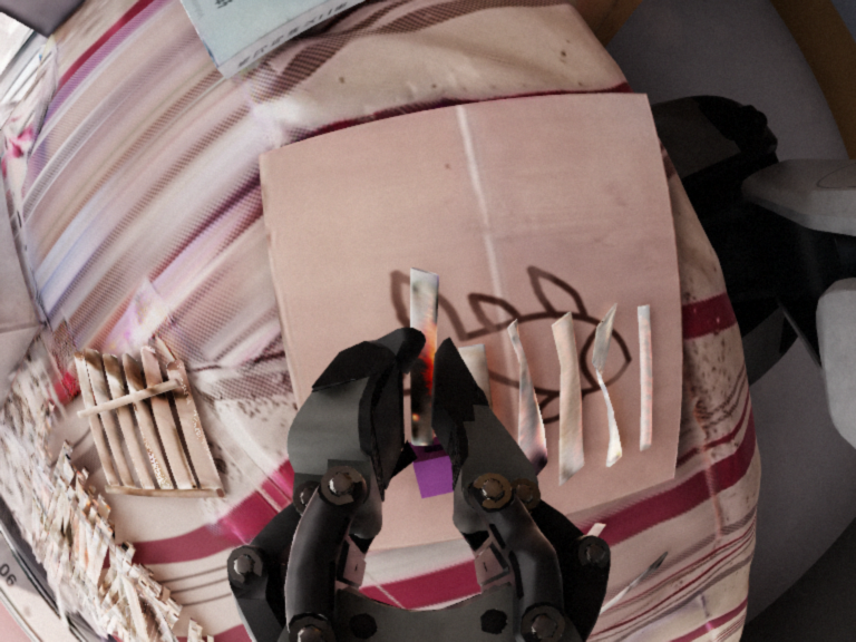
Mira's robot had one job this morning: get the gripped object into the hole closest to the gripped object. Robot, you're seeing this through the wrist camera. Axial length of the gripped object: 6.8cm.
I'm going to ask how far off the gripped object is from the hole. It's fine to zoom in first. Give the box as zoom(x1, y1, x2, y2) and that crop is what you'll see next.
zoom(360, 360, 480, 480)
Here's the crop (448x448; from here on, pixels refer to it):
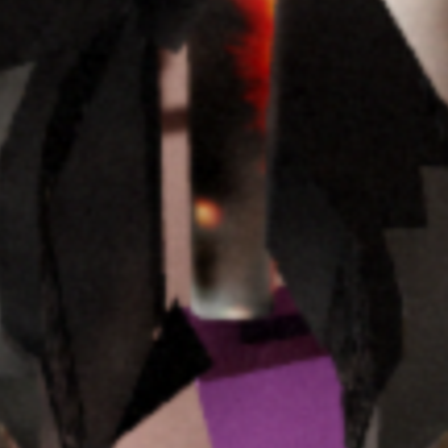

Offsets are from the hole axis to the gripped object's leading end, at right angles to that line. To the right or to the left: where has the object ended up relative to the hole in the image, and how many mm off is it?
To the left, 4.1 mm

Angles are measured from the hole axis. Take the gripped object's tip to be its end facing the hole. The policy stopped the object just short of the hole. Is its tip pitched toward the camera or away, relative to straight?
Its tip is pitched toward the camera.

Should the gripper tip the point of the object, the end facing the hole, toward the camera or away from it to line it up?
Away from it

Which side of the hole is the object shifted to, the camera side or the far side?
The far side, 1.6 mm.

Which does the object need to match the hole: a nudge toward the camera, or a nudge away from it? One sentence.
It needs a nudge toward the camera.
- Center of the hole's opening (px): x=277, y=328
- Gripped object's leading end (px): x=233, y=313
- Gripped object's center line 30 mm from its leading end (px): x=239, y=65
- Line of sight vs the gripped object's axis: 49 degrees
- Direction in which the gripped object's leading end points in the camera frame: [-0.02, 0.92, 0.38]
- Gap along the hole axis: 1.8 mm
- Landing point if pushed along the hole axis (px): x=235, y=325
